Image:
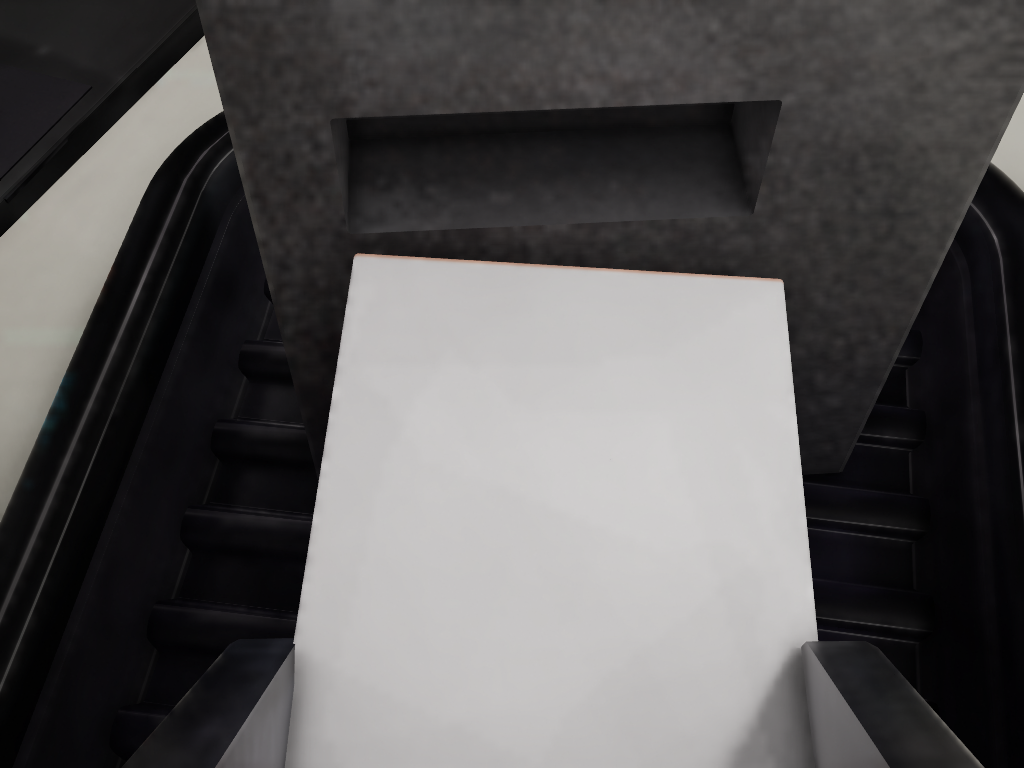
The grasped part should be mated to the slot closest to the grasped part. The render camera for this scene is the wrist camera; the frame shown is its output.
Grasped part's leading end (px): (563, 309)
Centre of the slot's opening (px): (554, 170)
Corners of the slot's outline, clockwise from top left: (329, 118), (783, 99), (752, 215), (347, 234)
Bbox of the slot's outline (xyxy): [329, 99, 783, 234]
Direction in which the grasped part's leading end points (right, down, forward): [0.05, -0.84, 0.55]
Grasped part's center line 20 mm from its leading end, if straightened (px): (581, 462)
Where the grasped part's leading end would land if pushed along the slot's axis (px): (554, 230)
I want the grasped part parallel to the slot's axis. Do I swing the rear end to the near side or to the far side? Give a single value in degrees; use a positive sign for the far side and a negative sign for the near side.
0
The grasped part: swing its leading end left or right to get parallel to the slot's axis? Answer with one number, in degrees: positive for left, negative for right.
7
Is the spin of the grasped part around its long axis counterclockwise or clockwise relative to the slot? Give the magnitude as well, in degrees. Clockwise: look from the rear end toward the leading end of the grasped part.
Clockwise, 1 deg
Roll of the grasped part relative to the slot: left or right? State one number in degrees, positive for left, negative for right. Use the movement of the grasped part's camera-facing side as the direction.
-1
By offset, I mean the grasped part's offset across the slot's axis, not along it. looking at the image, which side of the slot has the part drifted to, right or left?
left
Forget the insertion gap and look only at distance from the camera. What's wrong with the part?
Too far from the camera.
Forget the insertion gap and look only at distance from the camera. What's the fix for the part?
Move it toward the camera.
